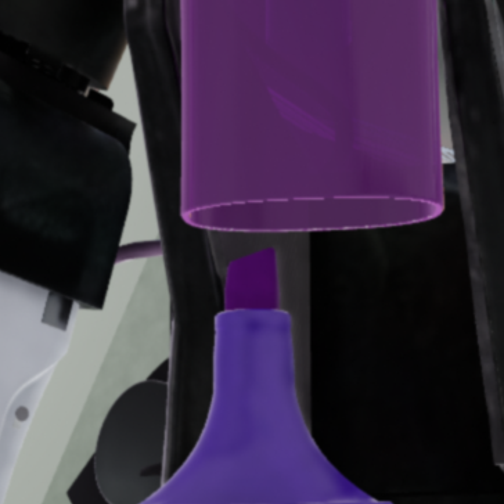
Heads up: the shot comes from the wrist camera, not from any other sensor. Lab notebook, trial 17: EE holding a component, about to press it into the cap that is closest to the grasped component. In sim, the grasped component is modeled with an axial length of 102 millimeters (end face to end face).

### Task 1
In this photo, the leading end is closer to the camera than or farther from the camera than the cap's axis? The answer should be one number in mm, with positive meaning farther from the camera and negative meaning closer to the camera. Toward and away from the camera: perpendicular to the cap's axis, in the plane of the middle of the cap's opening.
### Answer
-2.9
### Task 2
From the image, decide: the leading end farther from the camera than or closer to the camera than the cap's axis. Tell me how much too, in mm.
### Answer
closer, 2.9 mm
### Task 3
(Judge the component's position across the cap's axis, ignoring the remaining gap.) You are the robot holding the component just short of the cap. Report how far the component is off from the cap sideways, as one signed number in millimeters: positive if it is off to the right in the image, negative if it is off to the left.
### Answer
-6.1 mm
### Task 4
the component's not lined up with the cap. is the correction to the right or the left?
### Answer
to the right
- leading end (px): [252, 248]
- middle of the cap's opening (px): [312, 215]
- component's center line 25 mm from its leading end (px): [257, 495]
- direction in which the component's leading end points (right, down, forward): [-0.02, -1.00, 0.00]
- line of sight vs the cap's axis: 78 deg
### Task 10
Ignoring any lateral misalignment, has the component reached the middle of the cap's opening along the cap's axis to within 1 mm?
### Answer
no
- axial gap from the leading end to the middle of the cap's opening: 3.8 mm
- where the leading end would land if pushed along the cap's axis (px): [251, 210]
